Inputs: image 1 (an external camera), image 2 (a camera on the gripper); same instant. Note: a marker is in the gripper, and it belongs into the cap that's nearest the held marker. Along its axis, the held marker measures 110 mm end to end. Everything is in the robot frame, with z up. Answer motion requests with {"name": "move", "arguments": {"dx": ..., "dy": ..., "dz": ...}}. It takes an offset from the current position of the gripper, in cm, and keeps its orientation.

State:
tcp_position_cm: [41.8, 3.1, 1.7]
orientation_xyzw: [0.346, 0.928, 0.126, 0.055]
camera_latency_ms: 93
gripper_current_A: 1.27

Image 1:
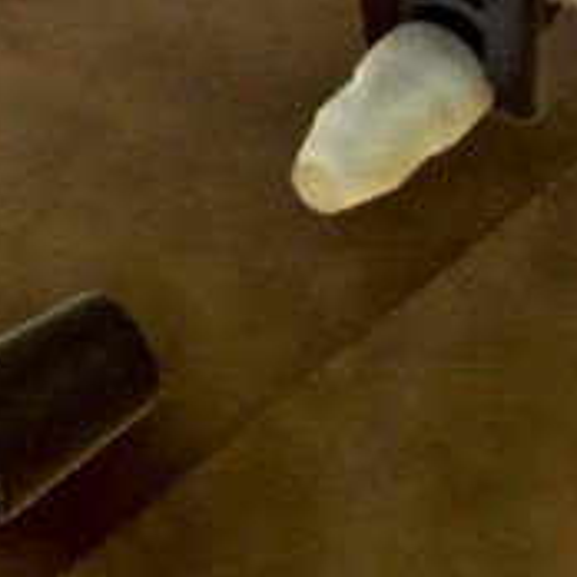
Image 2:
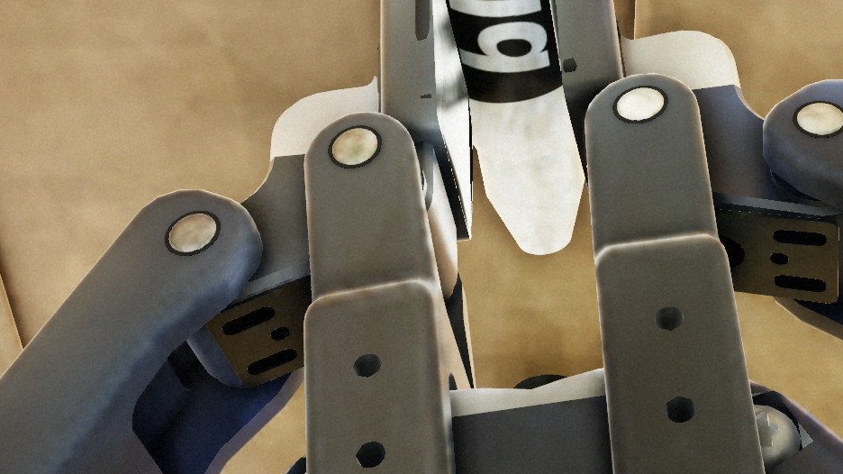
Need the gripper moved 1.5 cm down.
{"name": "move", "arguments": {"dx": 0.0, "dy": 0.0, "dz": -1.5}}
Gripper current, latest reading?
1.27 A
